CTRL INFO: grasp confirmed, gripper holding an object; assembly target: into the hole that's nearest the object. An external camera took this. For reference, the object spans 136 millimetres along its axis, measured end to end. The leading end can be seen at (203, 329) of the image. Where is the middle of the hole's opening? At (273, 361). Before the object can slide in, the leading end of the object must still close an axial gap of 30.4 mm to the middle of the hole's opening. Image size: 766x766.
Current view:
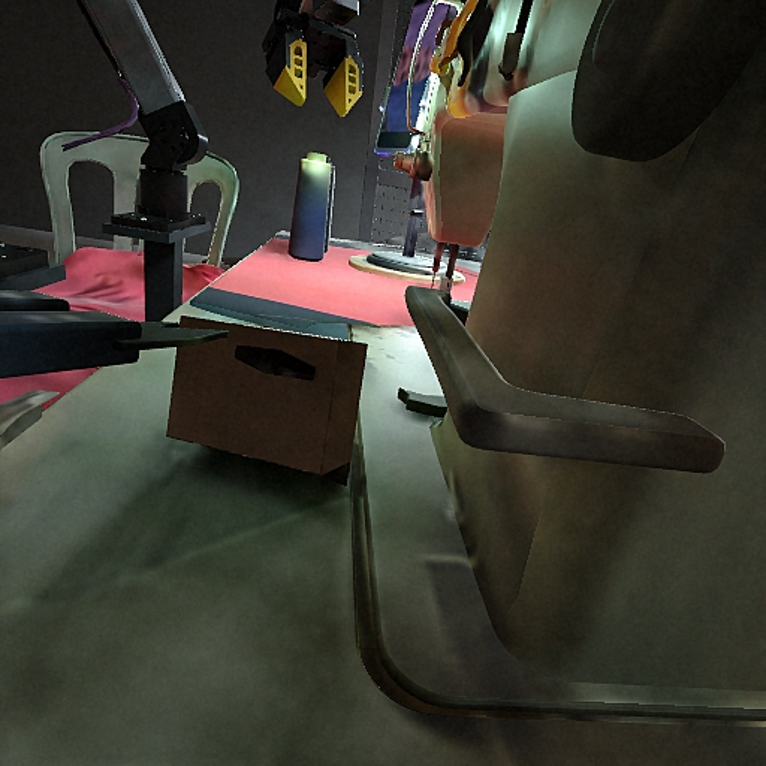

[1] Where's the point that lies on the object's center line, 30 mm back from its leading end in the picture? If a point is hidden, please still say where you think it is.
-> (86, 335)
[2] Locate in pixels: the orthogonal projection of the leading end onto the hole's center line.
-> (206, 360)
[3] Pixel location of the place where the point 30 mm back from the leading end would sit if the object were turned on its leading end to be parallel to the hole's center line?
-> (92, 316)
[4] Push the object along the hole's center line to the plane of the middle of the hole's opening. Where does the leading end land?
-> (271, 337)
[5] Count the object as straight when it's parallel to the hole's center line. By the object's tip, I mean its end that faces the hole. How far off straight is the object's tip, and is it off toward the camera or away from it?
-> 3°, toward the camera
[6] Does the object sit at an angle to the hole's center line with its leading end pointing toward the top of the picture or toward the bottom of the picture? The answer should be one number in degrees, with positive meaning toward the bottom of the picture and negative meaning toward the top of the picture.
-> -6
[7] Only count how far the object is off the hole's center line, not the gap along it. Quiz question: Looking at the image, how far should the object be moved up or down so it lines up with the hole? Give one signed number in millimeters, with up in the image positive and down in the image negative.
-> -7.2 mm
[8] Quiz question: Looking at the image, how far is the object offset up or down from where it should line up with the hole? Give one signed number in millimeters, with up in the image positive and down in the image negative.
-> +7.2 mm
